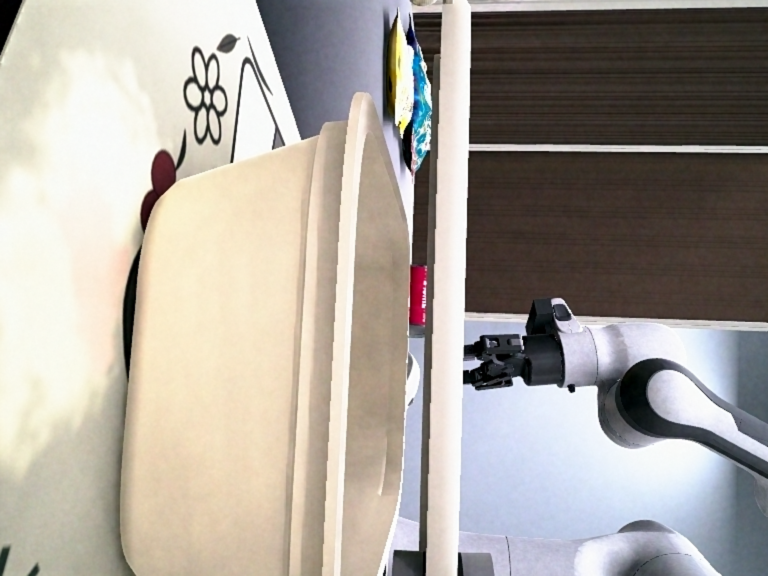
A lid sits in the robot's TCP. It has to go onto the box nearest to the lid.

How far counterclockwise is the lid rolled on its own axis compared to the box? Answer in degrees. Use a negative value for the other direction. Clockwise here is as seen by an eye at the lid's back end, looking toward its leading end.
+2

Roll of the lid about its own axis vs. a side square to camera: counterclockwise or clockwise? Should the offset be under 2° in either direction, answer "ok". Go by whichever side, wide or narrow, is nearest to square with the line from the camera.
ok

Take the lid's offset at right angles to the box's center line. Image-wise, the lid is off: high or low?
High

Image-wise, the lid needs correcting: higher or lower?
Lower

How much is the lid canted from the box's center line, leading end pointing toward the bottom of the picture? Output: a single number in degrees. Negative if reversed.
0
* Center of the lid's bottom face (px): (433, 314)
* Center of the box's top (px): (390, 373)
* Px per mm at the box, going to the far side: 0.3
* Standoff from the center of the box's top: 12.8 mm
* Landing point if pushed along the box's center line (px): (392, 313)
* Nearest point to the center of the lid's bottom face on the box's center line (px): (431, 375)
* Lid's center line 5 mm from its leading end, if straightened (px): (449, 315)
